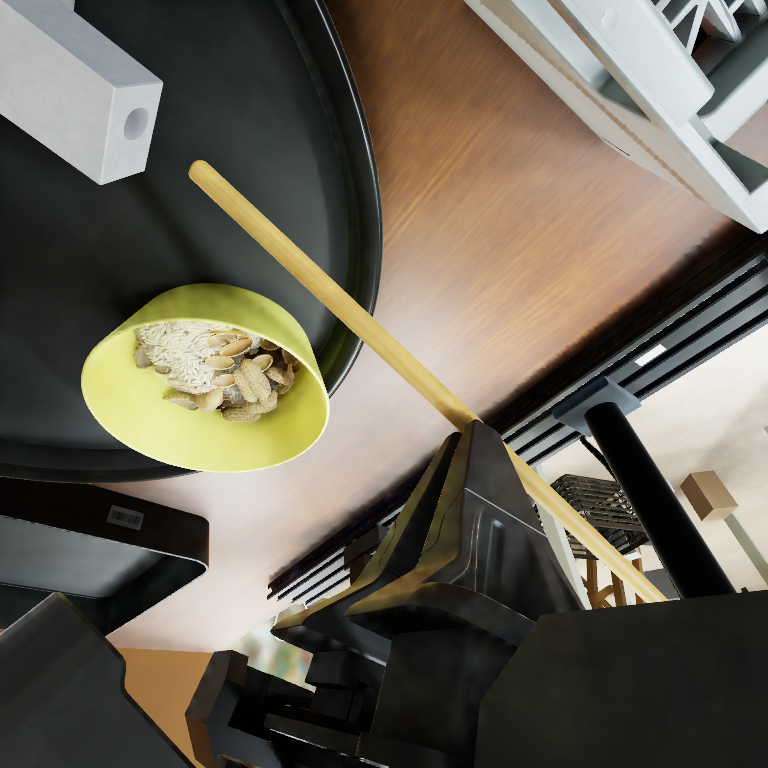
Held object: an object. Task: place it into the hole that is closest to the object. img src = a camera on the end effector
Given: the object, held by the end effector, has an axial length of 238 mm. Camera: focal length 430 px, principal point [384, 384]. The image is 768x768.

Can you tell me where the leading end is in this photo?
[195, 167]
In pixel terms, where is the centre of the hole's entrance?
[136, 124]
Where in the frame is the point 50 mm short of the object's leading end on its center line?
[311, 276]
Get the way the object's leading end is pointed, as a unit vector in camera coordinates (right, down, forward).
[-0.73, -0.68, -0.06]
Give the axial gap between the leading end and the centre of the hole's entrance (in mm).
21.6 mm
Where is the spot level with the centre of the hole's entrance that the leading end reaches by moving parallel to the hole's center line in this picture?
[134, 120]
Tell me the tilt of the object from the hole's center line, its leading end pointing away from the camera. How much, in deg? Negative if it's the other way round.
8
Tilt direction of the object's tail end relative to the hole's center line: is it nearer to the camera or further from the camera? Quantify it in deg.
Nearer, 8 degrees
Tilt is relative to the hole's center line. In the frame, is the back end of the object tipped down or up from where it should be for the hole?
down
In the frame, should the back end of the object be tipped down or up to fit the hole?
up
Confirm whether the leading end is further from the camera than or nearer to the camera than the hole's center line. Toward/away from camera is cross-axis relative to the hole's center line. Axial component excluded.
Nearer
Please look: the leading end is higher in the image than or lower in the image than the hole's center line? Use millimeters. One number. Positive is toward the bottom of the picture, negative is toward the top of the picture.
-0.4
